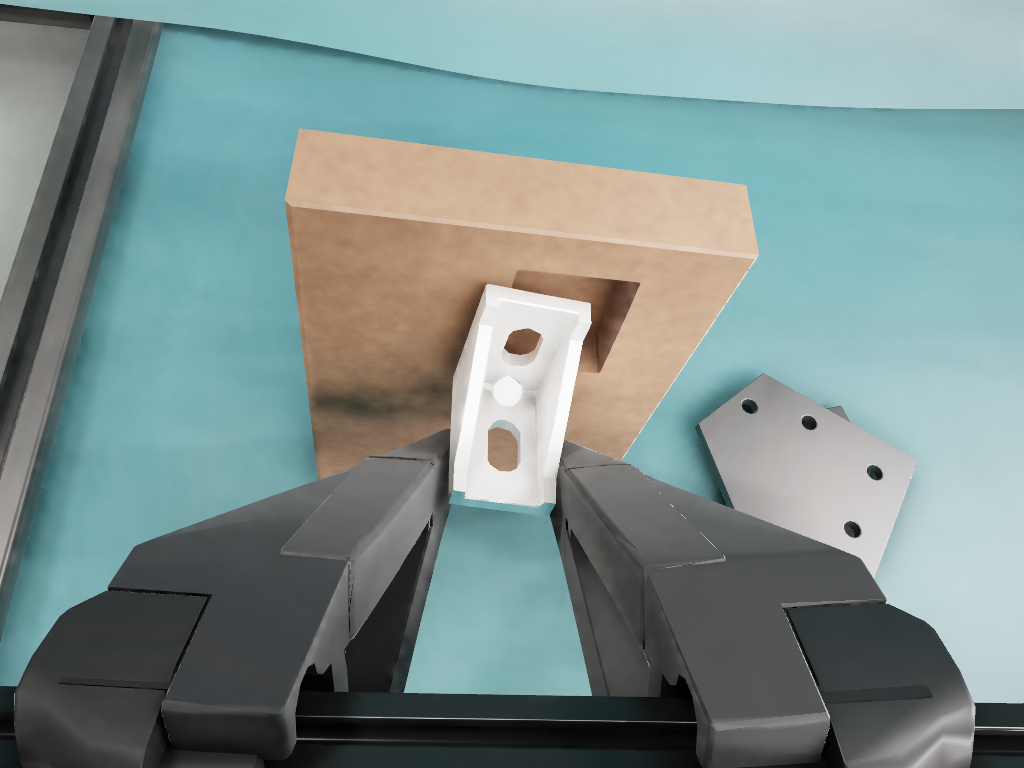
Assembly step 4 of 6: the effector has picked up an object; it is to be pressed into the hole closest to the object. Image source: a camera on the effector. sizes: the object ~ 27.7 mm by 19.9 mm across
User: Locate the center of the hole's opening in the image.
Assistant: (560, 326)
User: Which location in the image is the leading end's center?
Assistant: (519, 342)
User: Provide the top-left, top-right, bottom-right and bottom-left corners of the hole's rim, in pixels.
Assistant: (513, 268), (644, 282), (599, 373), (488, 363)
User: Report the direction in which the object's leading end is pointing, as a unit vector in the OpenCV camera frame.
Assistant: [0.01, -0.81, 0.59]
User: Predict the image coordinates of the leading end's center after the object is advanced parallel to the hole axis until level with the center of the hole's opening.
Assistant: (519, 328)
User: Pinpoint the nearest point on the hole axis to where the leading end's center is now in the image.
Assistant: (560, 340)
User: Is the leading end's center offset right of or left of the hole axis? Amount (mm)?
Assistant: 8 mm left
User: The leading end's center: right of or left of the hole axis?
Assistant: left
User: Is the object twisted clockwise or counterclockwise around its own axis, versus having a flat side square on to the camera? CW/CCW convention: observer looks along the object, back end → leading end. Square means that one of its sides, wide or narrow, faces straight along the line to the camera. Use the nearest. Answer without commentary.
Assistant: clockwise
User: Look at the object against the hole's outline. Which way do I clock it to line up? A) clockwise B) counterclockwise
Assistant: B
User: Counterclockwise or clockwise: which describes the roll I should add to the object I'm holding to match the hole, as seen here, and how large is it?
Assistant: Counterclockwise, 5°.
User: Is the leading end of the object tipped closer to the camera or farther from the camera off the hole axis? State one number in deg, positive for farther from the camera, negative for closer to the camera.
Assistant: 6
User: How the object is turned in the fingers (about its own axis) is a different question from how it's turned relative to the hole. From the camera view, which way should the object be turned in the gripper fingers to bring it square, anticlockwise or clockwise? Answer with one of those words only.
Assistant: anticlockwise
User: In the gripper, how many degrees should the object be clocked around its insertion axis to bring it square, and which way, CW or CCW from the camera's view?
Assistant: 13° CCW
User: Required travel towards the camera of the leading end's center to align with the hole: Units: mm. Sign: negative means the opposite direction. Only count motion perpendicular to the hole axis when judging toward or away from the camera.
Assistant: 1
